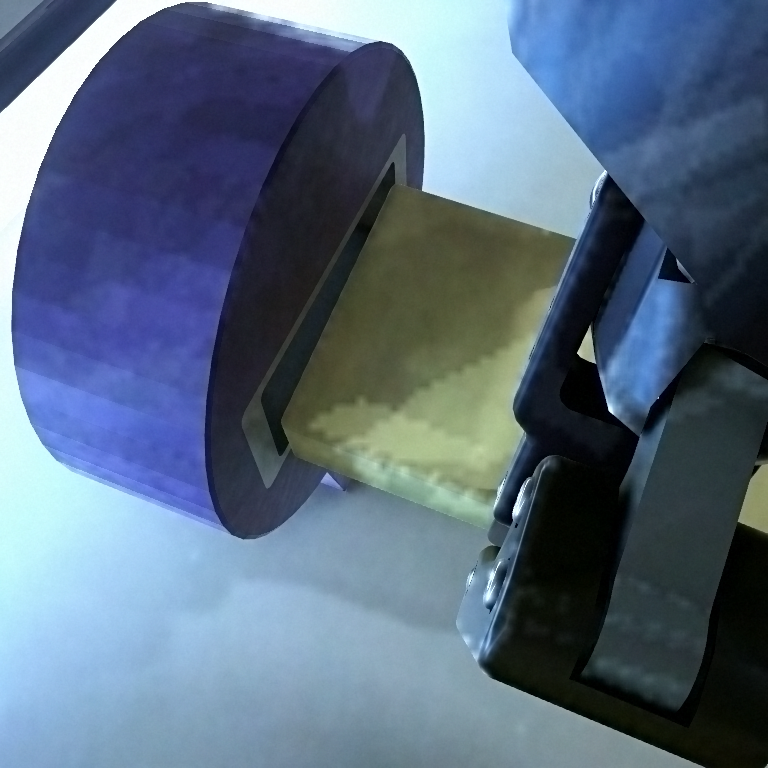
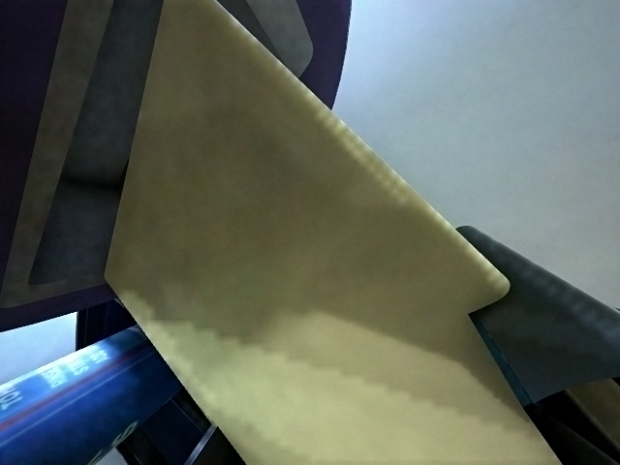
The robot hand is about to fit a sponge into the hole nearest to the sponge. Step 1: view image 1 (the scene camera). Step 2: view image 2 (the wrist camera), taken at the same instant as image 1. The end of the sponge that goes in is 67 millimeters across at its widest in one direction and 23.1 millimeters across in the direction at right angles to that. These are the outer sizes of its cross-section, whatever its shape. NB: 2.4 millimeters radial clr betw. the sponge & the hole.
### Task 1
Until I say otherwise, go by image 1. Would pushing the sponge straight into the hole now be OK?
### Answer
Not yet. Swing the sponge's back end 4° toward the camera, pivoting on its leading end. Roll it 8° clockwise, as seen from its back end. Shift the sponge 2.4 mm up in the image and 2.8 mm toward the camera. Then guide it straight in.
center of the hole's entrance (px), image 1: [338, 304]
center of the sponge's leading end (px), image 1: [342, 316]
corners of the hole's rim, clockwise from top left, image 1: [394, 158], [397, 236], [280, 459], [259, 397]
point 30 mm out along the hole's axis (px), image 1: [459, 342]
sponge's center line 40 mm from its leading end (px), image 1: [502, 372]
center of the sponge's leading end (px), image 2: [180, 183]
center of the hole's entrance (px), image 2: [163, 176]
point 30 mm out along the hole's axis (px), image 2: [239, 279]
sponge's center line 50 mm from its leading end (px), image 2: [316, 342]
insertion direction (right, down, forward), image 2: [-0.65, -0.74, 0.16]
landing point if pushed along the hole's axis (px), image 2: [178, 181]
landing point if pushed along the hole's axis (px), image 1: [339, 315]
